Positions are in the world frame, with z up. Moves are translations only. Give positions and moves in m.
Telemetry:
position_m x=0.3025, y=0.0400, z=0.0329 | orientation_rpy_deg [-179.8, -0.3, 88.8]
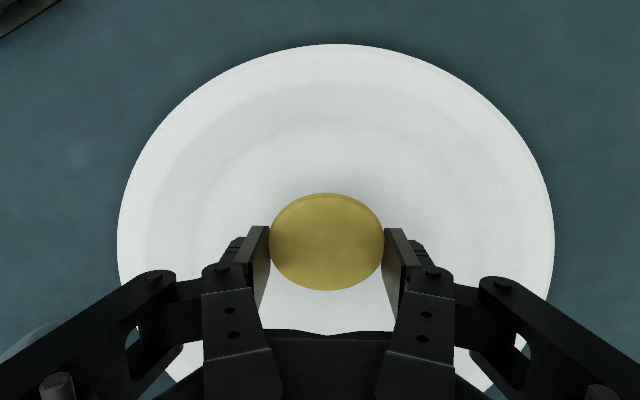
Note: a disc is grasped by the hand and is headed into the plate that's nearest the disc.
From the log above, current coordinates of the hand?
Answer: x=0.3025, y=0.0400, z=0.0329
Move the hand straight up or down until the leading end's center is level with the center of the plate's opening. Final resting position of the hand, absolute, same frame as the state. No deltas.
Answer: x=0.3025, y=0.0400, z=0.0254
